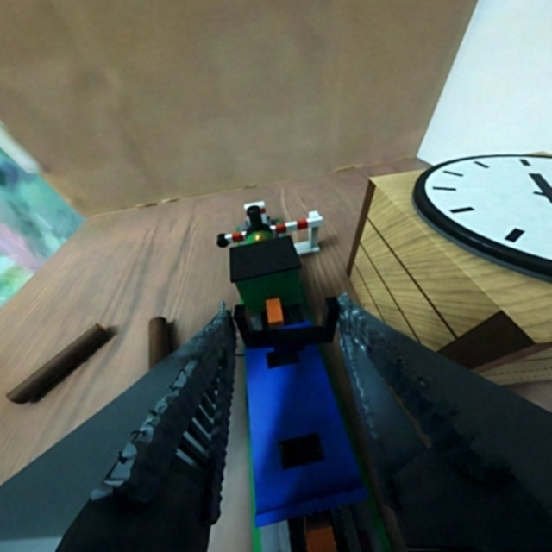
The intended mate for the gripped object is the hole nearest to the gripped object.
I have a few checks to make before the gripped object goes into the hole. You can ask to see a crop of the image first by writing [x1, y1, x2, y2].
[240, 270, 350, 380]
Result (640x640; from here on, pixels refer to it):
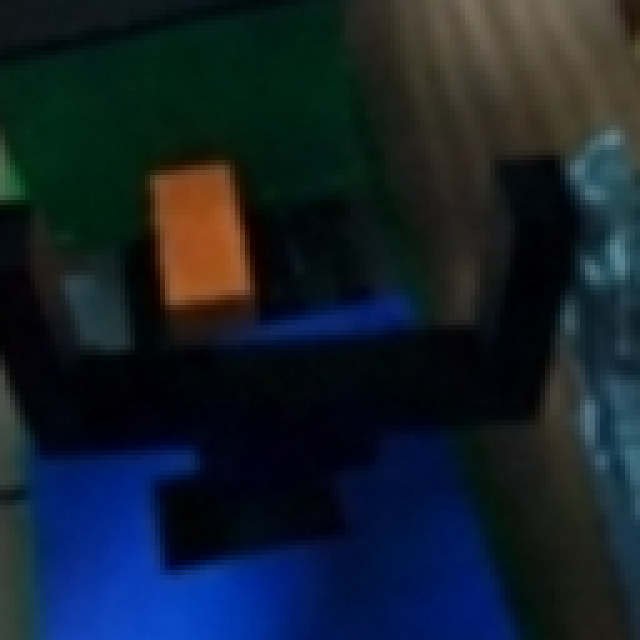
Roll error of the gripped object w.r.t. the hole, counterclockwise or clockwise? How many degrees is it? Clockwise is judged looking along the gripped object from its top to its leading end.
8° clockwise
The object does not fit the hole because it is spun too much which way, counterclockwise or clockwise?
clockwise
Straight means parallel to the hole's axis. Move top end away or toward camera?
toward
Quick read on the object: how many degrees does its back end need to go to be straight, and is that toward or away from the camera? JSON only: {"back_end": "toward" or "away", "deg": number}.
{"back_end": "toward", "deg": 8}
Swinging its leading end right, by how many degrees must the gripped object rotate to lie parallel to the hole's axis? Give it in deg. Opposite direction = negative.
3
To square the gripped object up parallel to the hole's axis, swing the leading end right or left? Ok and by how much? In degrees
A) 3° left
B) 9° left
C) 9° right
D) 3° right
D
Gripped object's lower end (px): [287, 449]
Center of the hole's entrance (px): [246, 506]
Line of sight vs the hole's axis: 18°
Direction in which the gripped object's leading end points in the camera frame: [0.09, 0.75, 0.66]
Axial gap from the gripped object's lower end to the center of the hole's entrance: 19.7 mm
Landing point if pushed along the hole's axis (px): [297, 504]
